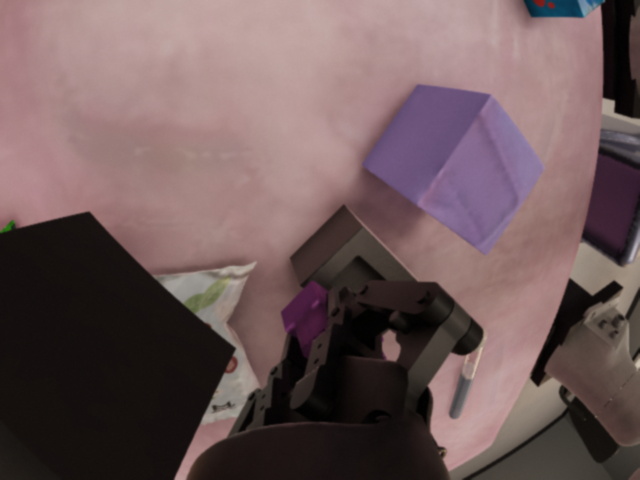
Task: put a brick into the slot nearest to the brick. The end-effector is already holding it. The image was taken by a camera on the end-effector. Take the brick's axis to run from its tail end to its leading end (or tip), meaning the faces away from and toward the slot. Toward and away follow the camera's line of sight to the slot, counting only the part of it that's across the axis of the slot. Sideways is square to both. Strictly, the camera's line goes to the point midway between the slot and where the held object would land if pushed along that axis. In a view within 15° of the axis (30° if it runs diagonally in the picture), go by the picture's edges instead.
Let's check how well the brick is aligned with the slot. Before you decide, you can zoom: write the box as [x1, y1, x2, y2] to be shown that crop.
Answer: [150, 180, 420, 450]
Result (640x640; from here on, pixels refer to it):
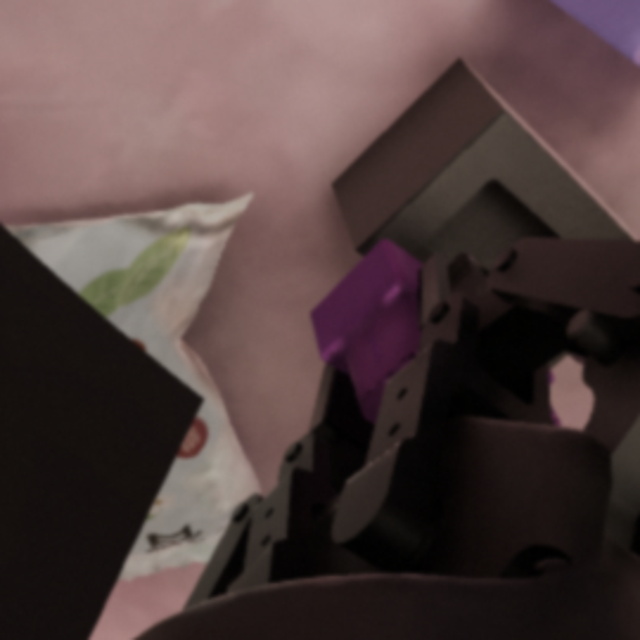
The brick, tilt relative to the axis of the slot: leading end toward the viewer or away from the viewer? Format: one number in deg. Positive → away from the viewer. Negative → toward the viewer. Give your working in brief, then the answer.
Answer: If it were straight, the brick would be seen about 46° from end-on
It's seen about 42° from end-on
Its tail end leans 46 - 42 = 4° toward the viewer, so its leading end points away from the viewer
Final answer: 4
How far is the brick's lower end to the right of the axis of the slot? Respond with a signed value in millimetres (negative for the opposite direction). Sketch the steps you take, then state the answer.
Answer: Leading end at (428, 329), slot at (519, 272)
Gap along the axis ≈ 6.3 mm
Pushed straight in, it lands at (421, 315)
Its miss has a component of 106.8 px to the left
Scale that way ≈ 3.53 px/mm
Offset = 106.8 / 3.53 = 30.3 mm
Final answer: -30.3
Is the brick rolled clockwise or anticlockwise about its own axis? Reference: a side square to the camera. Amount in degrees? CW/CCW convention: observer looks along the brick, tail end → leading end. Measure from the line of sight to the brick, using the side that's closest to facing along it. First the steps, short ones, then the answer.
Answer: Across its leading end, its midline runs from (391, 364) to (465, 293)
Square to the camera, that would run from (378, 350) to (477, 307)
So it's rolled about 27° anticlockwise
Final answer: anticlockwise, 27°
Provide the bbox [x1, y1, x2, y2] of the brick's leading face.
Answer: [307, 236, 534, 404]
